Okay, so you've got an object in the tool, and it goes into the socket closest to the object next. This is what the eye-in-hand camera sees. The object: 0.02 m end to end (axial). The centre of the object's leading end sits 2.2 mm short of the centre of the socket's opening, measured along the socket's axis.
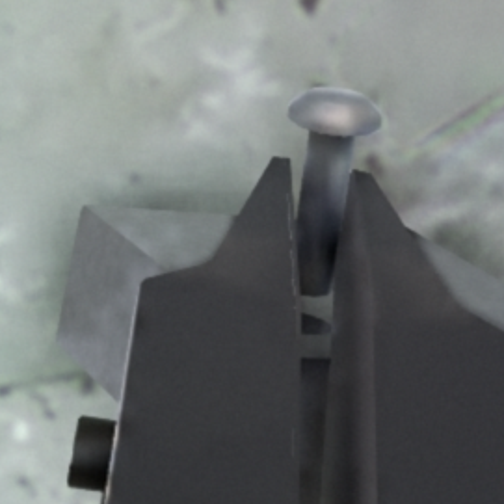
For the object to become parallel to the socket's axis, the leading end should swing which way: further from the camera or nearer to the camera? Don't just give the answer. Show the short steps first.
If it were straight, the object would be seen about 74° from end-on
It's seen about 65° from end-on
Its rear end leans 74 - 65 = 9° nearer to the camera, so its leading end points further from the camera
So: nearer
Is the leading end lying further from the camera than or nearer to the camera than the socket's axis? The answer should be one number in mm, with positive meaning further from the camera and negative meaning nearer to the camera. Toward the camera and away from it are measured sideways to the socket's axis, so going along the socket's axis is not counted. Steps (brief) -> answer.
Leading end at (309, 287), socket at (297, 322)
Gap along the axis ≈ 2.2 mm
Pushed straight in, it lands at (304, 308)
Its miss has a component of 15.2 px further from the camera
Scale that way ≈ 2.94 px/mm
Offset = 15.2 / 2.94 = 5.2 mm
So: 5.2
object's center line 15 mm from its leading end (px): (330, 146)
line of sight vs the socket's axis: 73 deg
